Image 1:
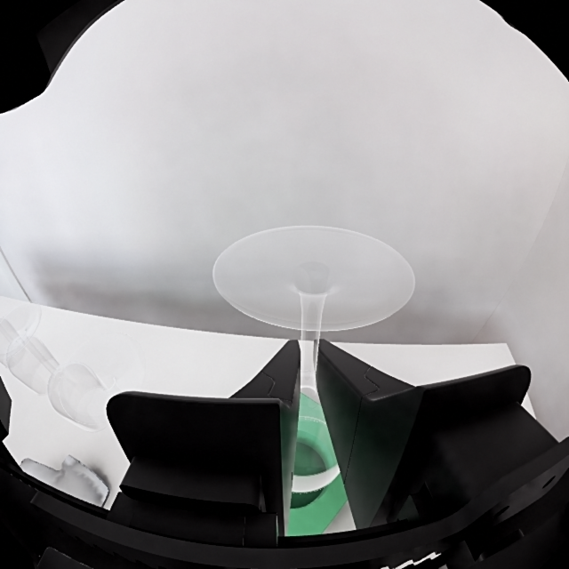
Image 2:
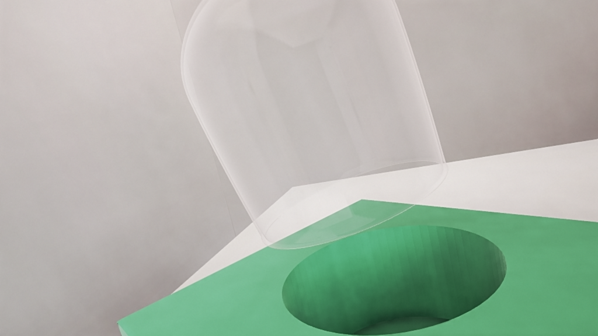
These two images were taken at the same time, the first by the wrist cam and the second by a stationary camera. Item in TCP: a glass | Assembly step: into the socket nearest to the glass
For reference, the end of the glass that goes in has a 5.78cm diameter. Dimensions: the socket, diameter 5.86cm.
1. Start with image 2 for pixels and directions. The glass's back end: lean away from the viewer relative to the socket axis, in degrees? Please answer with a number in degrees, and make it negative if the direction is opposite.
1.0
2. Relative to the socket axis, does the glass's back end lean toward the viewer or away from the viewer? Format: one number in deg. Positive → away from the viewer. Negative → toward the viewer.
1.0
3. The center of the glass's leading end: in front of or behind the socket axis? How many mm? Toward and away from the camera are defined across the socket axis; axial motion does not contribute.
7 mm behind
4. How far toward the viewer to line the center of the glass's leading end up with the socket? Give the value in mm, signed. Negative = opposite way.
7
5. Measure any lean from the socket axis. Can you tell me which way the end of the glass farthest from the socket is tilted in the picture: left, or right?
Left
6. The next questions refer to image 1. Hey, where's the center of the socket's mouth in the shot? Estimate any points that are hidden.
[290, 468]
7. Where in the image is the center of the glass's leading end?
[300, 453]
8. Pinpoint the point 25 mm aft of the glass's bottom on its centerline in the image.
[302, 437]
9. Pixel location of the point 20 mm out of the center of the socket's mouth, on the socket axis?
[291, 463]
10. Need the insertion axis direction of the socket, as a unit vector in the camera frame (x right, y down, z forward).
[0.00, 0.74, 0.67]
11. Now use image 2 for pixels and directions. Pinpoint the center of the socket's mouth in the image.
[386, 268]
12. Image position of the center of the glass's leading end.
[351, 200]
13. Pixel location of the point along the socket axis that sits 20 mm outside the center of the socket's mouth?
[371, 198]
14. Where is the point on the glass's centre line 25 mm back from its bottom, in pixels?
[317, 118]
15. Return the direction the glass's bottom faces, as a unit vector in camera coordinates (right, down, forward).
[0.39, 0.91, 0.14]
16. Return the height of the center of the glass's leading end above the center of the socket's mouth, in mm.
19
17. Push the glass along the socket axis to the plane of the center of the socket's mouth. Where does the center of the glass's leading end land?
[365, 261]
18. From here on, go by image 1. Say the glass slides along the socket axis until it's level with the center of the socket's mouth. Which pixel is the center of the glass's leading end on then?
[298, 459]
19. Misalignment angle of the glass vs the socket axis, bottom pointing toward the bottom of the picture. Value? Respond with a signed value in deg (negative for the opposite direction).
9.5
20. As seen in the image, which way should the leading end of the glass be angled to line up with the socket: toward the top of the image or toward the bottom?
top
